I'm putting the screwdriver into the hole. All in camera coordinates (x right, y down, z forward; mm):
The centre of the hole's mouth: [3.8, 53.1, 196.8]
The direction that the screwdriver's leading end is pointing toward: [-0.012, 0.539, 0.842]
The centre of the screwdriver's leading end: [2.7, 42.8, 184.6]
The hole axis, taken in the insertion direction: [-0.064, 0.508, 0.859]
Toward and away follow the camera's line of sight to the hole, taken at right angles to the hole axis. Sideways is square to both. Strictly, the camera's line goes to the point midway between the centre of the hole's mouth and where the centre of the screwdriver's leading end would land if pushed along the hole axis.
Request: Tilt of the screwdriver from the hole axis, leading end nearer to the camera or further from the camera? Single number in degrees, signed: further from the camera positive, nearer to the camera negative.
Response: -1
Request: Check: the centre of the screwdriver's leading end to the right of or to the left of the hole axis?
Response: Left
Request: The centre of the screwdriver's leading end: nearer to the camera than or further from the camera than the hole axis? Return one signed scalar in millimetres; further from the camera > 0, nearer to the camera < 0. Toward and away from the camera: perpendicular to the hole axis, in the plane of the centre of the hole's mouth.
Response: 2.0
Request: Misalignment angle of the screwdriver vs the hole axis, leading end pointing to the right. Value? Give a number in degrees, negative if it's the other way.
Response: 3
